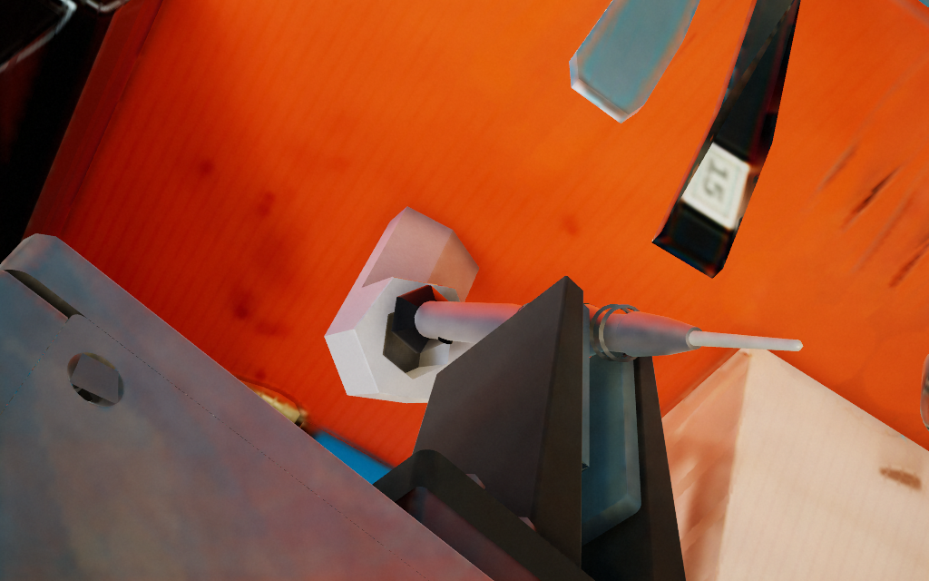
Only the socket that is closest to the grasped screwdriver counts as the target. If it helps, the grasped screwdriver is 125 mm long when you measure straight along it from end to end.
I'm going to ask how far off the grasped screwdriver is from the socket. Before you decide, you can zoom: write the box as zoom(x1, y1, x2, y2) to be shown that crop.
zoom(370, 220, 580, 430)
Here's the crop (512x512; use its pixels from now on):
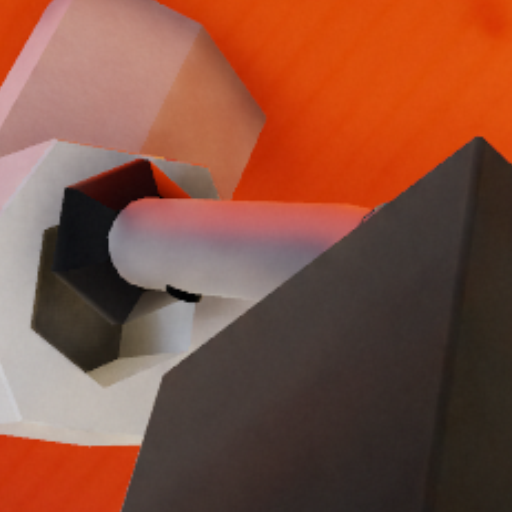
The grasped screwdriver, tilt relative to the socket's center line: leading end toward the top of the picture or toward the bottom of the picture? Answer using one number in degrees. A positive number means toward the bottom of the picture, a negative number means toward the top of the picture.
-6
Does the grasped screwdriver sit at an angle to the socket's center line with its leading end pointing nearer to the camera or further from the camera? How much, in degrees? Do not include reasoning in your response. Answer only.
Nearer, 1 degree
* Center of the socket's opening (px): (116, 291)
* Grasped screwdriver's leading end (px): (121, 241)
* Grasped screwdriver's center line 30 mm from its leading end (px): (258, 250)
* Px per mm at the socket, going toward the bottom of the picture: 10.7
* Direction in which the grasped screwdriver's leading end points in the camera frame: [-0.41, 0.00, 0.91]
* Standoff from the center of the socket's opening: 2.5 mm
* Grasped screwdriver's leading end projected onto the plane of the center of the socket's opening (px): (112, 243)
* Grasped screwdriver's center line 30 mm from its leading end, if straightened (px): (246, 212)
